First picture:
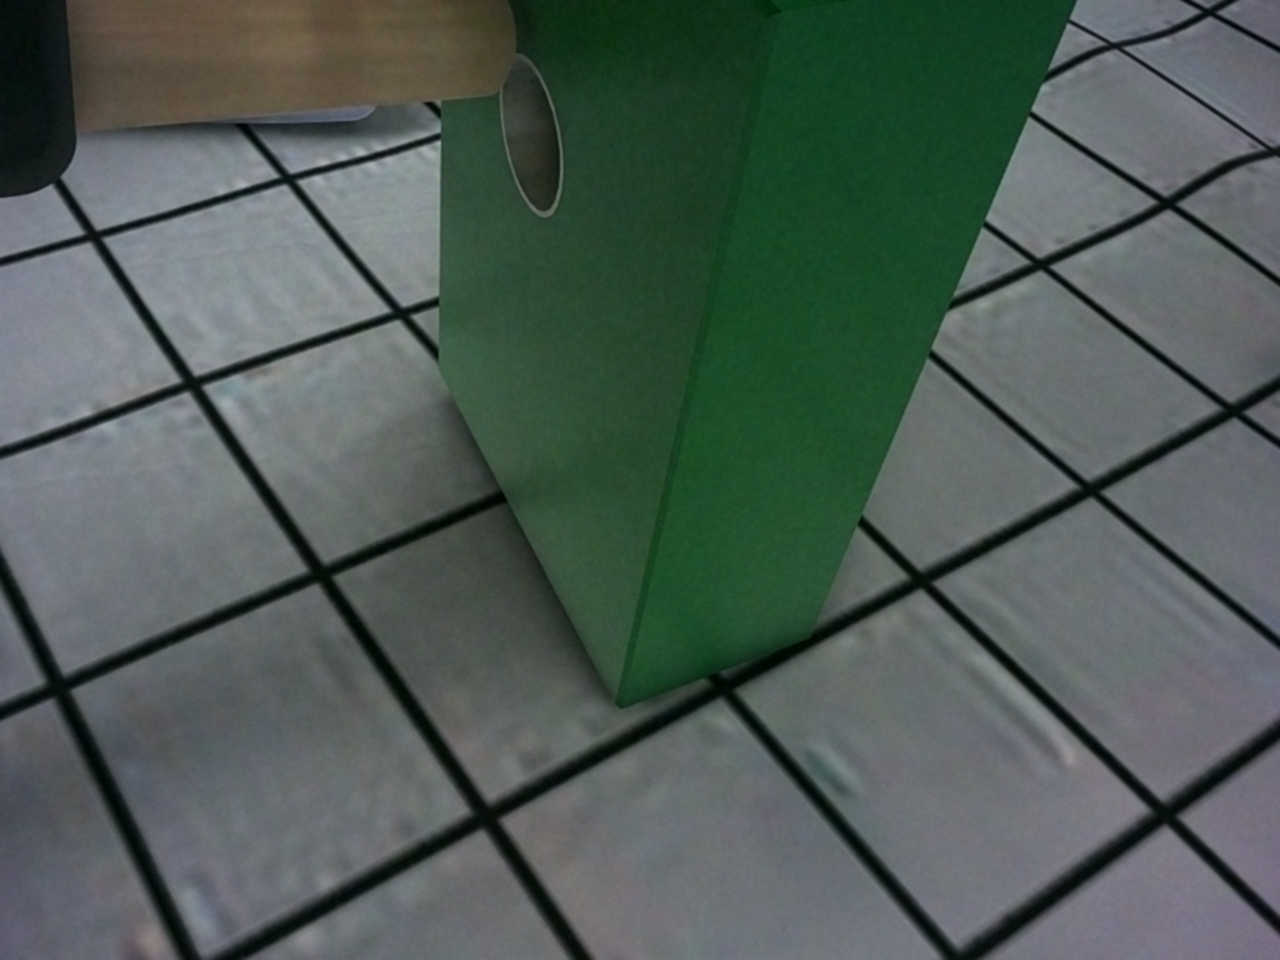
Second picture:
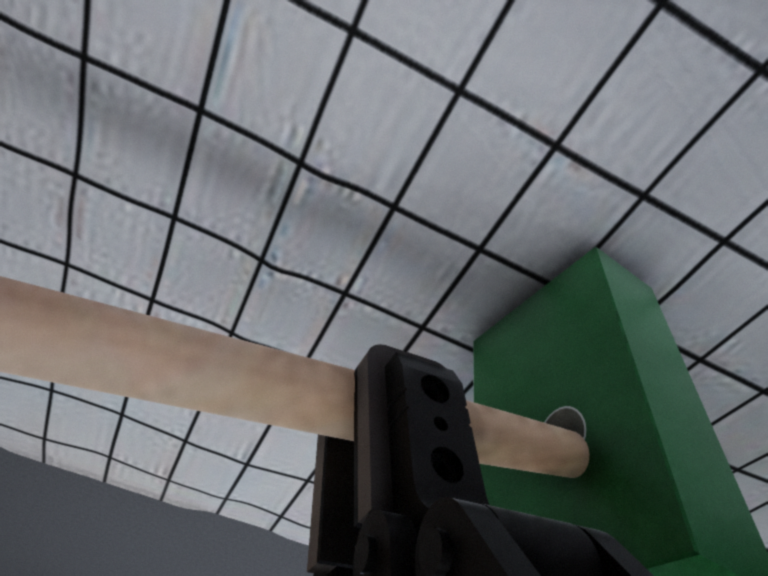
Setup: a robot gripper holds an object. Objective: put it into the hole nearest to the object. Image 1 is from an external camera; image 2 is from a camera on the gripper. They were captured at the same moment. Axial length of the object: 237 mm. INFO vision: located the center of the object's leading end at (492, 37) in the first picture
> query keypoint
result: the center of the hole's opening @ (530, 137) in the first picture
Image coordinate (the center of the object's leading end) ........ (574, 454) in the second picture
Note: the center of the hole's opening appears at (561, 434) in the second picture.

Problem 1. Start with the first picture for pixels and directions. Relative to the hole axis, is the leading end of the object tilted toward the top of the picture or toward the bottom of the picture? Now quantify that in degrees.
down, 5.9°

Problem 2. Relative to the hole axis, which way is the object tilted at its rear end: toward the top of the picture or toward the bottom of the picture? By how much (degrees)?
up, 5.9°

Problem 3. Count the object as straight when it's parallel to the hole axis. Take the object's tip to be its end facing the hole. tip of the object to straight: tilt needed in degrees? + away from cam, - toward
-11.7°

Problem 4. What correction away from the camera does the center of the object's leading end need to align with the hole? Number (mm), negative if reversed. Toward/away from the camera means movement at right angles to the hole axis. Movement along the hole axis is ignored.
1.9

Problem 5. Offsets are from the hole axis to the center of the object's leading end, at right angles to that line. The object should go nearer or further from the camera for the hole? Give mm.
Further, 1.9 mm.

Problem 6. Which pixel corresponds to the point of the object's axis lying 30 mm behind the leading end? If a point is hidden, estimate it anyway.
(227, 45)

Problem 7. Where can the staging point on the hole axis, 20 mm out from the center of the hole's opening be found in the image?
(361, 170)

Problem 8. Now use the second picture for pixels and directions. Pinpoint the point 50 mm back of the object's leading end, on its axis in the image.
(419, 419)

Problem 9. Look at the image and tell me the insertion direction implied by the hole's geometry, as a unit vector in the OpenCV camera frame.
[0.82, 0.50, 0.28]

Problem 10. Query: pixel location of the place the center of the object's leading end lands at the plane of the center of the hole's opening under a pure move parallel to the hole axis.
(581, 458)

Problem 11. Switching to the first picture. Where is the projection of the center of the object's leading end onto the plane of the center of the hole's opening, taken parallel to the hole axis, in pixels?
(516, 33)

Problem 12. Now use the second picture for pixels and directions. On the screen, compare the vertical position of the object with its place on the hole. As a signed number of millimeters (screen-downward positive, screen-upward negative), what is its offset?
+3.1 mm

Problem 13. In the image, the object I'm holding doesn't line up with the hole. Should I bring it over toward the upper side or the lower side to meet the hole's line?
upper
